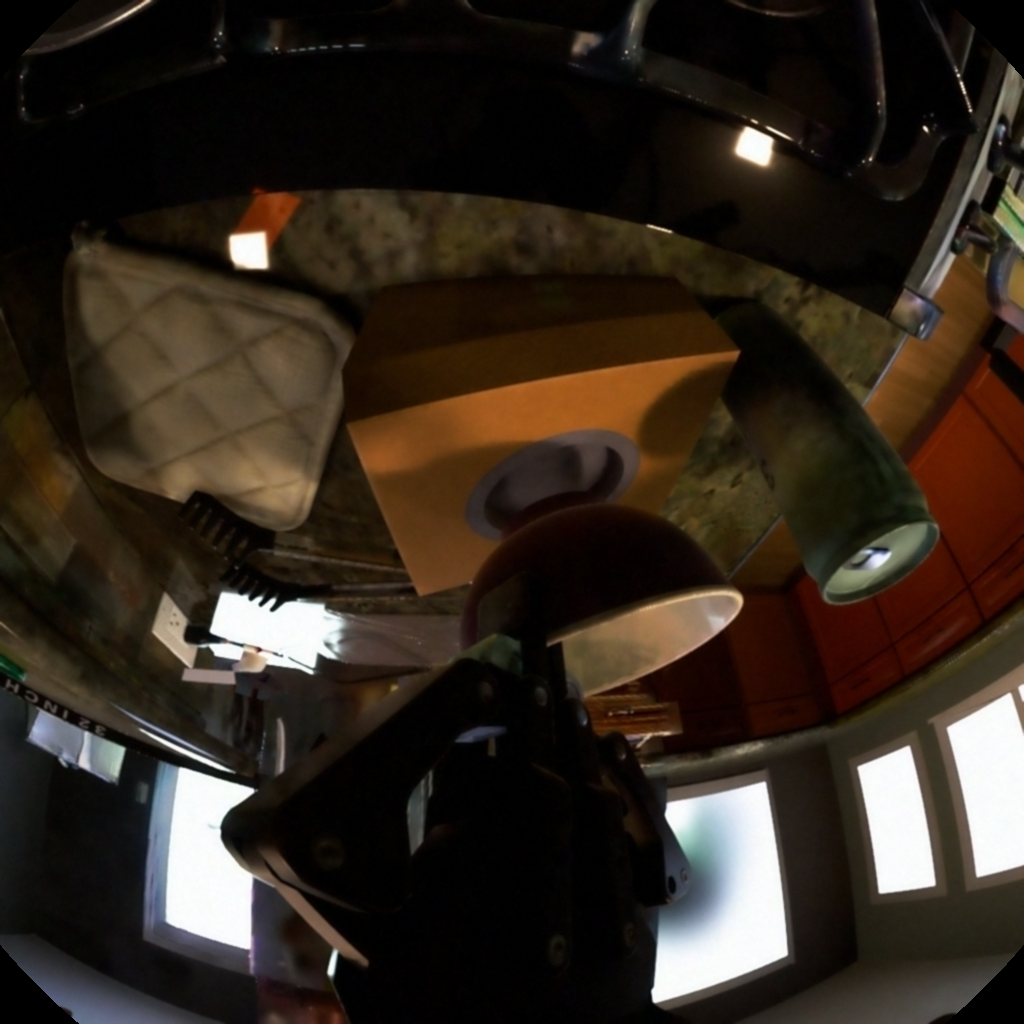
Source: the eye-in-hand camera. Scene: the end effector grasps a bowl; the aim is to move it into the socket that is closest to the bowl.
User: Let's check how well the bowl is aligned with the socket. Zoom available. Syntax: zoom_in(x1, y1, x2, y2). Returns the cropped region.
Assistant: zoom_in(330, 380, 700, 750)
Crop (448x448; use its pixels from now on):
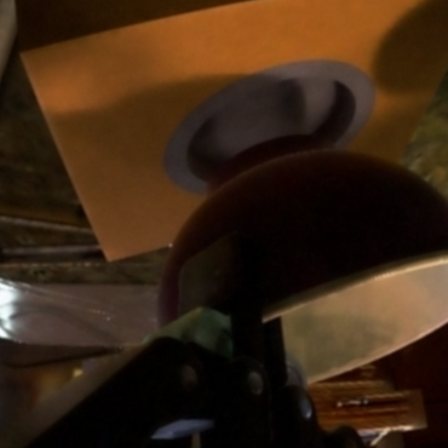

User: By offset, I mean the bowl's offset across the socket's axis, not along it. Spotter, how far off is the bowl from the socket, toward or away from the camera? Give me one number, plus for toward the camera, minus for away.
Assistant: +4 mm

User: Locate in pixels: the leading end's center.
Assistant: (273, 179)

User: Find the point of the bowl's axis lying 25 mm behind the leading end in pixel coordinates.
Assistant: (295, 238)

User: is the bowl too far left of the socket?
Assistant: yes

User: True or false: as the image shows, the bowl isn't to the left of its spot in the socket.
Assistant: False

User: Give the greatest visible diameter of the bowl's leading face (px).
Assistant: 142

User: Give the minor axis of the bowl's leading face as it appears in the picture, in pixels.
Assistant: 71

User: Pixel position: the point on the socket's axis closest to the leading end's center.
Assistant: (290, 177)

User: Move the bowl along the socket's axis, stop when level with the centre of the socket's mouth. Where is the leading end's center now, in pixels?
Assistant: (256, 138)

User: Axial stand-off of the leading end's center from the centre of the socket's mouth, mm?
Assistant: 19 mm

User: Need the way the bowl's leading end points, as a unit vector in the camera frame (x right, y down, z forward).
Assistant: [-0.26, -0.79, 0.55]

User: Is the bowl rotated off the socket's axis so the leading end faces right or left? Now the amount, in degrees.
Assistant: 1.2 degrees right

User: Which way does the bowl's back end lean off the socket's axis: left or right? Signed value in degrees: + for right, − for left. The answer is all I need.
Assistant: -1.2

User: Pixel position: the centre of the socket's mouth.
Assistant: (273, 137)

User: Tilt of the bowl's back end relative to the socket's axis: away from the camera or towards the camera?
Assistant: Towards
